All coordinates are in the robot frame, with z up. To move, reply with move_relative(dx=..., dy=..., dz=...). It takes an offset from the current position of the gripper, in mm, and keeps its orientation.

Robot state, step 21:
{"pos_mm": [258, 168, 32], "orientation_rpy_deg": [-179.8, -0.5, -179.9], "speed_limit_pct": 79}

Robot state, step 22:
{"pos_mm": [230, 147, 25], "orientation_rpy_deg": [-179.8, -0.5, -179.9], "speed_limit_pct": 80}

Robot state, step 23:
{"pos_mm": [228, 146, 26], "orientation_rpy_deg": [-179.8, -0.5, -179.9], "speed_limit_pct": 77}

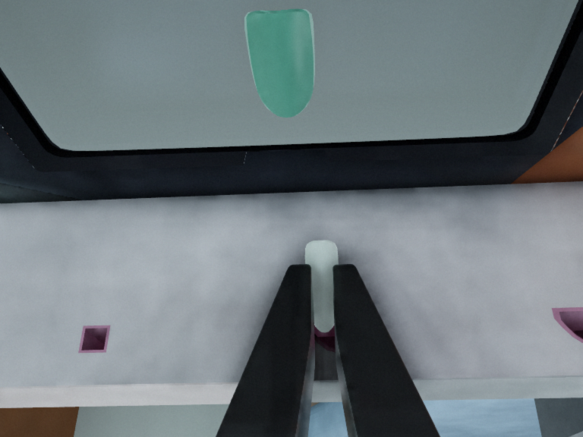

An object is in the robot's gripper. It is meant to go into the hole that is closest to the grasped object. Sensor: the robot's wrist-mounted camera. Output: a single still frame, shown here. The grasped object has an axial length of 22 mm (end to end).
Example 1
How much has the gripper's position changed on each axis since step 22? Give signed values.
[-2, -1, 1]
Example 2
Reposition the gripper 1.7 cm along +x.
move_relative(dx=17, dy=0, dz=0)
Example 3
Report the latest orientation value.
[-179.8, -0.5, -179.9]
